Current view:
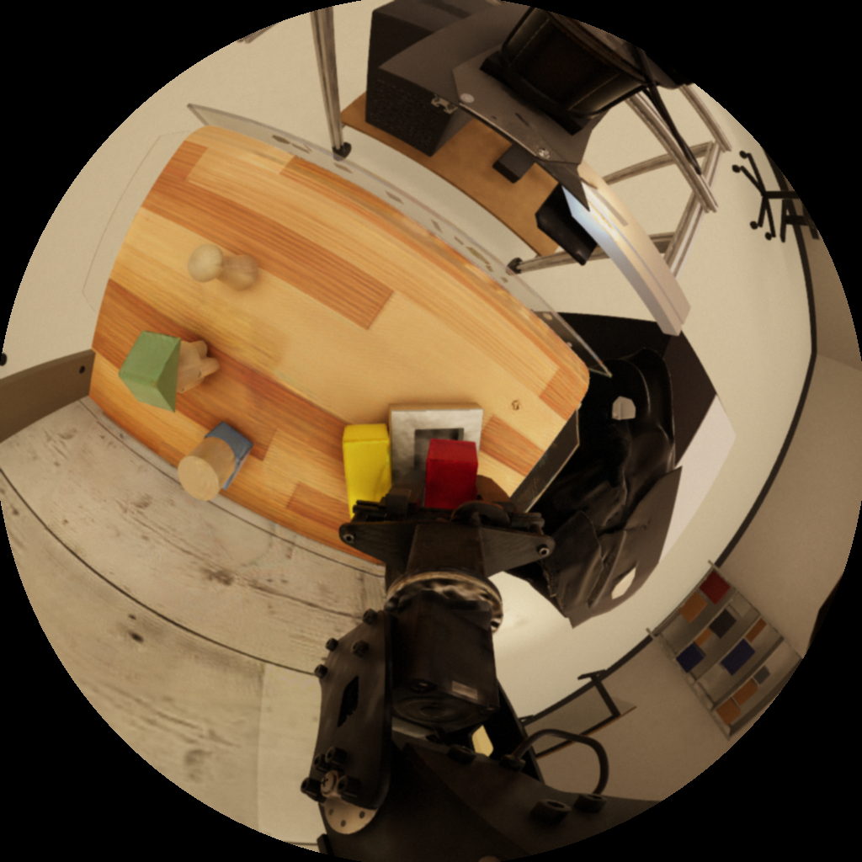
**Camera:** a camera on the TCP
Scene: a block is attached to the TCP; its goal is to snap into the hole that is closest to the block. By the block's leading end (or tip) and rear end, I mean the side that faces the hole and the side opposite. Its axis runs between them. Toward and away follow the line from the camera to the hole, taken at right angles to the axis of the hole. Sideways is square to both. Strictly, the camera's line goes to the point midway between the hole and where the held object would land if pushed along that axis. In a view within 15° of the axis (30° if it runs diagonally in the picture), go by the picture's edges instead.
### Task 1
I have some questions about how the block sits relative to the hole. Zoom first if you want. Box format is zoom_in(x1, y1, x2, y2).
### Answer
zoom_in(370, 400, 530, 560)
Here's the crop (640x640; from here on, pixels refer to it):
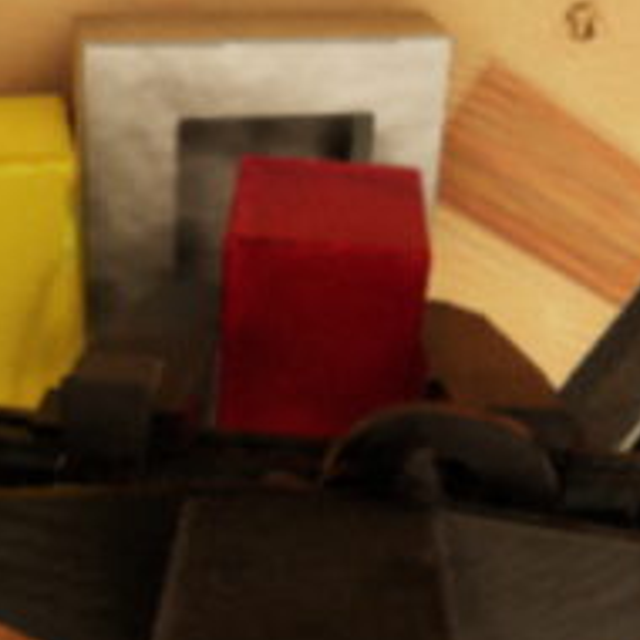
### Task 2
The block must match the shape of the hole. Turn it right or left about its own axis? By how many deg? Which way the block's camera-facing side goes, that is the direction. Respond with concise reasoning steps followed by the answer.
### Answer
Across its leading end, its midline runs from (231, 315) to (401, 328)
Matched to the hole, that would run from (231, 316) to (401, 328)
So it's rolled about 0°
Answer: 0°
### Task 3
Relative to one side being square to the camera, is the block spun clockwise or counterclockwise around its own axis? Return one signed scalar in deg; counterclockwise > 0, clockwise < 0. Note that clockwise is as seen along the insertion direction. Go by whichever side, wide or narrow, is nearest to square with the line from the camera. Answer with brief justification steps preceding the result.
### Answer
Across its leading end, its midline runs from (231, 315) to (401, 328)
Square to the camera, that would run from (231, 318) to (401, 326)
So it's rolled about 2° clockwise
Answer: -2
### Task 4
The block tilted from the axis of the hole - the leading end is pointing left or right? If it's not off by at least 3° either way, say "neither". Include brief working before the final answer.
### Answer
Leading end at (316, 322)
20 mm back along its center line: (313, 388)
If it were straight, that would be at (348, 387)
The difference has a component of 32.7 px left
At about 6.42 px/mm, that's 32.7 / 6.42 = 5.1 mm
Its rear end leans asin(5.1 / 20) = 15° that way, so its leading end points right
Answer: Right
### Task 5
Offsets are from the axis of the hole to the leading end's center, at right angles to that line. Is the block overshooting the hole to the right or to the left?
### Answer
right
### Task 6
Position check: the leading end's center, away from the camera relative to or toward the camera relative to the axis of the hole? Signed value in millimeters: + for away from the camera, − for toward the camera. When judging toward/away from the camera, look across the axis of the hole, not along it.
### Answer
+4.1
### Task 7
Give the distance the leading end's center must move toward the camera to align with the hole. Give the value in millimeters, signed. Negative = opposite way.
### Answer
+4.1
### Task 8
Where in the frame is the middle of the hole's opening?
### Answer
(268, 290)
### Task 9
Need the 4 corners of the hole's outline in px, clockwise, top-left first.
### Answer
(176, 118), (376, 111), (345, 432), (170, 447)
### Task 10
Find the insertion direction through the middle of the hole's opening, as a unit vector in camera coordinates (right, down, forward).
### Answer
[-0.20, -0.36, 0.91]
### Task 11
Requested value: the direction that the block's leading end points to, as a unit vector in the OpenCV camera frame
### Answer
[0.08, -0.37, 0.93]
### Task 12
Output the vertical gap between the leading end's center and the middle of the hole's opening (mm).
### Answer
9.5 mm
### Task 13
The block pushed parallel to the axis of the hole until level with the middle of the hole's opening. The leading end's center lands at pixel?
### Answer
(302, 295)
